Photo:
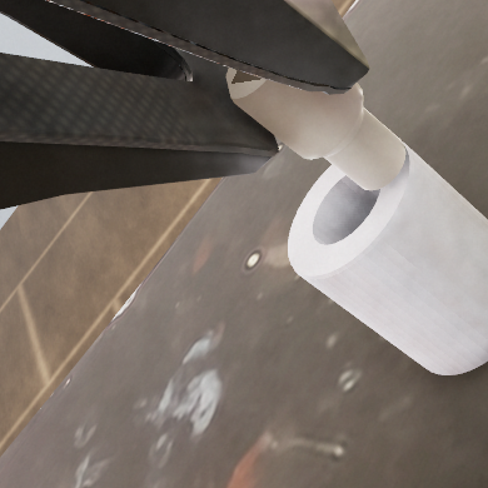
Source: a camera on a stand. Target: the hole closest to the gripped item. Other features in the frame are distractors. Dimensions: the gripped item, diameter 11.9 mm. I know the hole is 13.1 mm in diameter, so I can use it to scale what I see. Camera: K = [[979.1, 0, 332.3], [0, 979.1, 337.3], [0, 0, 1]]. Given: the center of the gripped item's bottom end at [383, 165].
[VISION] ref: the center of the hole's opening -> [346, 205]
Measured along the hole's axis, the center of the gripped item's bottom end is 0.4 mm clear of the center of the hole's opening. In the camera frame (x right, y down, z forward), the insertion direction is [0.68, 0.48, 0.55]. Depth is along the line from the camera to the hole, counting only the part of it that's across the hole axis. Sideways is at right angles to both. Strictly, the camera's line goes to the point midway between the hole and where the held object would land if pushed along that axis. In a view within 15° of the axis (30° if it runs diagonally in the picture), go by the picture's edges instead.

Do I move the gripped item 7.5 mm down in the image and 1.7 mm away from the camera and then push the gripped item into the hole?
Not yet. Swing the gripped item's rear end 5.6° away from the camera, pivoting on its leading end. Then make that move, and push it straight in.
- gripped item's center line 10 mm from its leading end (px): [335, 126]
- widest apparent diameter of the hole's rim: 94 px
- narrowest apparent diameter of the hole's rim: 46 px
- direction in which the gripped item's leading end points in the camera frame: [0.66, 0.41, 0.63]
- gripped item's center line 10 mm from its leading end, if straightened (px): [334, 122]
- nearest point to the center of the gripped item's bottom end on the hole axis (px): [343, 203]
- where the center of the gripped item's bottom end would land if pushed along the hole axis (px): [385, 167]
